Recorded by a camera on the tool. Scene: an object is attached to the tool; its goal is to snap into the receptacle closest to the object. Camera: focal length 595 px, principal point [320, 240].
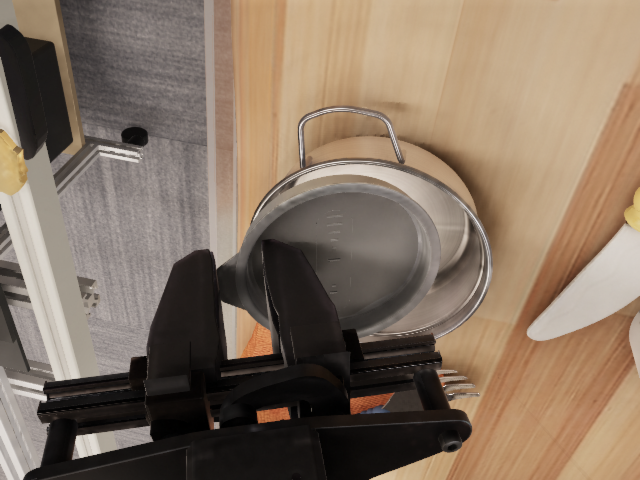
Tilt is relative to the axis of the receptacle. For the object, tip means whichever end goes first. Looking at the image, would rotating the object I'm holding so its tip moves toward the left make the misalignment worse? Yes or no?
Yes
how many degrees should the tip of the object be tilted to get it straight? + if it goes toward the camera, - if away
+4°
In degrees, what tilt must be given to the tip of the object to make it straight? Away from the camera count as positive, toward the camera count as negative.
-4°
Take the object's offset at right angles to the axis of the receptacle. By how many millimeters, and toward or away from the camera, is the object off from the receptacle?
32.2 mm toward the camera.
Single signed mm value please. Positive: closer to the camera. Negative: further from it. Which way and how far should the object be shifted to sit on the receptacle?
-32.2
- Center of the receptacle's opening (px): [365, 266]
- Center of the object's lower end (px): [335, 255]
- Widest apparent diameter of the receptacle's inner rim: 236 px
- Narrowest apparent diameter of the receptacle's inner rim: 177 px
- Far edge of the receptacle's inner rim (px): [345, 341]
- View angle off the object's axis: 41°
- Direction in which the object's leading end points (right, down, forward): [-0.15, -0.61, 0.78]
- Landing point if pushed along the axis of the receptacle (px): [352, 194]
